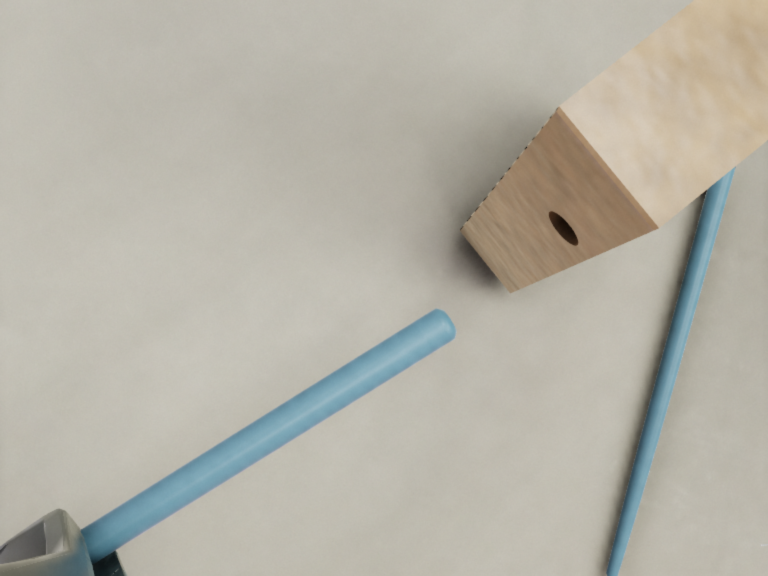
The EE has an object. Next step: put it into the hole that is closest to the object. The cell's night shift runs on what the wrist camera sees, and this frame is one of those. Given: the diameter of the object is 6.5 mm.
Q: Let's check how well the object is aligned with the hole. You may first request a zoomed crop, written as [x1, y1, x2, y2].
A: [230, 50, 650, 470]
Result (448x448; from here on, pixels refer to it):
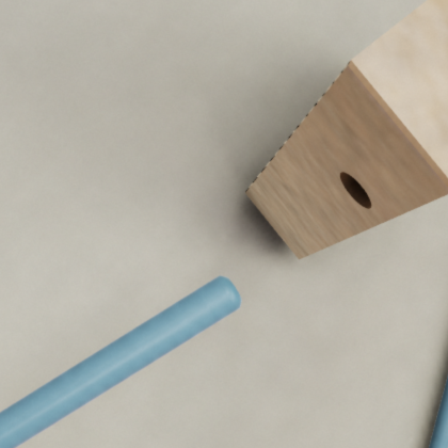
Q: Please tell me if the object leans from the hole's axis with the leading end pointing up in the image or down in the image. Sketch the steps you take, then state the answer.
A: Leading end at (234, 288)
30 mm back along its center line: (82, 383)
If it were straight, that would be at (94, 400)
The difference has a component of 21.0 px up in the image
At about 6.02 px/mm, that's 21.0 / 6.02 = 3.5 mm
Its rear end leans asin(3.5 / 30) = 7° that way, so its leading end points down in the image
Answer: Down
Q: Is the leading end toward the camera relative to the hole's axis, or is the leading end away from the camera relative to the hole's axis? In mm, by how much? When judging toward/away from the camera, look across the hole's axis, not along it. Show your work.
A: Leading end at (234, 288), hole at (355, 190)
Gap along the axis ≈ 29.3 mm
Pushed straight in, it lands at (365, 183)
Its miss has a component of 12.2 px toward the camera
Scale that way ≈ 1.79 px/mm
Offset = 12.2 / 1.79 = 6.8 mm
Answer: 6.8 mm toward
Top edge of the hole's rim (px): (340, 172)
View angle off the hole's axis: 72 degrees
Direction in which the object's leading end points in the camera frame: [0.85, -0.52, 0.09]
